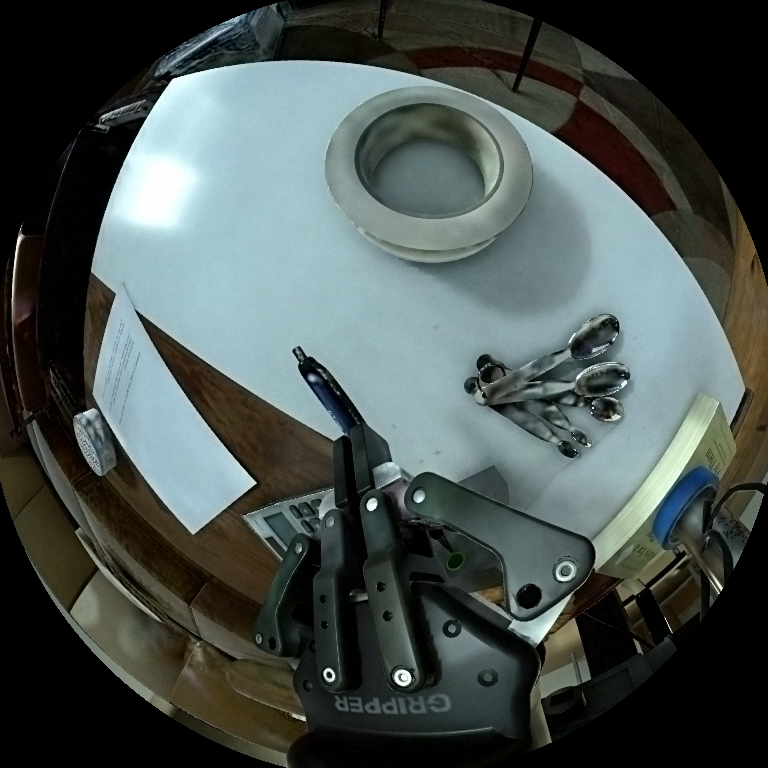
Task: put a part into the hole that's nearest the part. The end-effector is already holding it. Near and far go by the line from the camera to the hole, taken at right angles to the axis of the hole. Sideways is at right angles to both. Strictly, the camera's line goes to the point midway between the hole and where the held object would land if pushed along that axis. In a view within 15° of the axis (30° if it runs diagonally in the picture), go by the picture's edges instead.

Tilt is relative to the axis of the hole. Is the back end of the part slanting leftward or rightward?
It slants rightward.
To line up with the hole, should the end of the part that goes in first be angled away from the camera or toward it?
away
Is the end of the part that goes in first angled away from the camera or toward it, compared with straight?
toward
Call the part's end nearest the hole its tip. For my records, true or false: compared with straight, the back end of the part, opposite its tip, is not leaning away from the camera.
False
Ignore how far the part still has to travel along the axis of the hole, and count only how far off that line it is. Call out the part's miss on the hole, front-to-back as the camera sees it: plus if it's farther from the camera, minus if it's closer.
+7.5 mm
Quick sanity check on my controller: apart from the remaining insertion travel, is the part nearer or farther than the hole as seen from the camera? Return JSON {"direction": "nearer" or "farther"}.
{"direction": "farther"}
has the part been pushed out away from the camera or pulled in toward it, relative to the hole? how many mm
pushed out away from the camera, 7.5 mm
